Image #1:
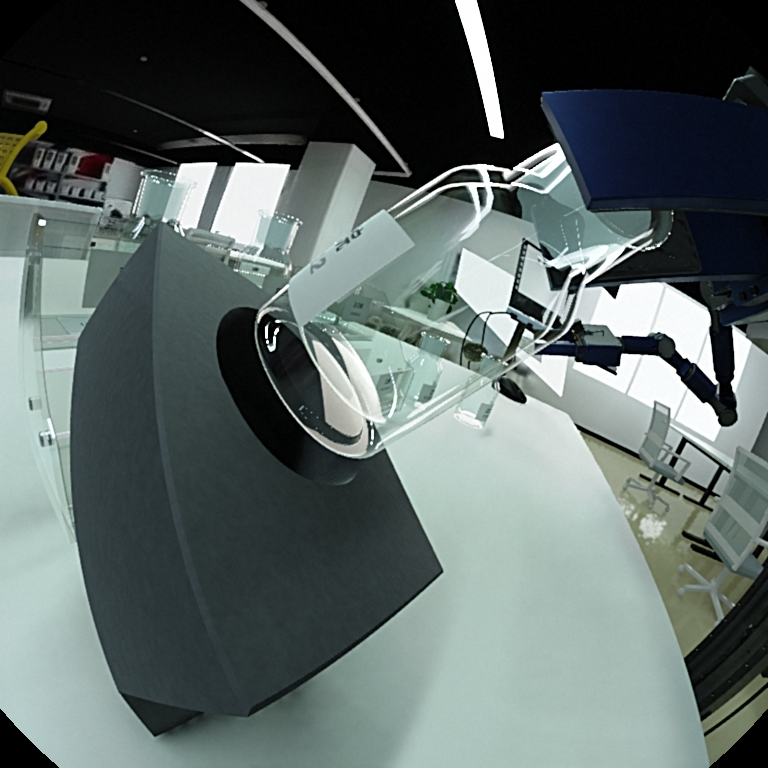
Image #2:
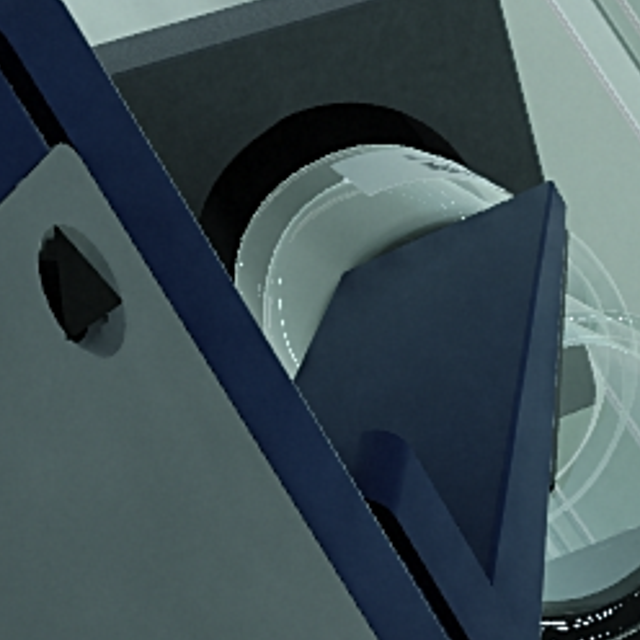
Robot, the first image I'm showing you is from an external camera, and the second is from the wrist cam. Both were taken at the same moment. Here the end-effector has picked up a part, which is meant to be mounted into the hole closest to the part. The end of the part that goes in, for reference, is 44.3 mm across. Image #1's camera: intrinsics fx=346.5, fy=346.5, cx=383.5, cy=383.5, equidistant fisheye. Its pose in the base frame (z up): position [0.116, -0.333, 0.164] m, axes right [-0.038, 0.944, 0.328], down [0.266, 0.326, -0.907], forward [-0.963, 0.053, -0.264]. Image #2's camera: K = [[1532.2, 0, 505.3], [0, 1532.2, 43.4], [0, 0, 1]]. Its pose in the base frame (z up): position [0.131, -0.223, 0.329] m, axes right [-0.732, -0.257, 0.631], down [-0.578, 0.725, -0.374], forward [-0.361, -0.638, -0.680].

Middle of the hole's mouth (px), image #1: [297, 390]
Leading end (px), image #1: [317, 379]
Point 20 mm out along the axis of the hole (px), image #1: [368, 341]
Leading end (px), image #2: [371, 279]
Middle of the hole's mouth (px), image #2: [345, 251]
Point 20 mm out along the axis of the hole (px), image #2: [375, 282]
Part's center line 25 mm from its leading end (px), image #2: [414, 321]
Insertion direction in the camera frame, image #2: [-0.32, -0.09, 0.94]
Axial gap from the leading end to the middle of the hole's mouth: 3.5 mm
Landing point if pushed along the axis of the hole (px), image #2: [366, 273]
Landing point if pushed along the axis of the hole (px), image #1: [306, 387]

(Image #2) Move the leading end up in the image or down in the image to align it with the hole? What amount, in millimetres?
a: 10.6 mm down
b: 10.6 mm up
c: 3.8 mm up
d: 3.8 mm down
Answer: c

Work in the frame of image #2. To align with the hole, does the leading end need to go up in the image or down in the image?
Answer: Up

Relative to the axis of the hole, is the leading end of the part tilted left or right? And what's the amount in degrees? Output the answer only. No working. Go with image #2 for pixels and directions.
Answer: 0°

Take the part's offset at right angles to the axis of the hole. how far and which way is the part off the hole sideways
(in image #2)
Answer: 3.4 mm right

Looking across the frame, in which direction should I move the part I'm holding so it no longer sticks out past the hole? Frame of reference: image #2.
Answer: To the left.

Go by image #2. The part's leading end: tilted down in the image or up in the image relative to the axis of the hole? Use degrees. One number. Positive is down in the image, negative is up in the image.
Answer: 0
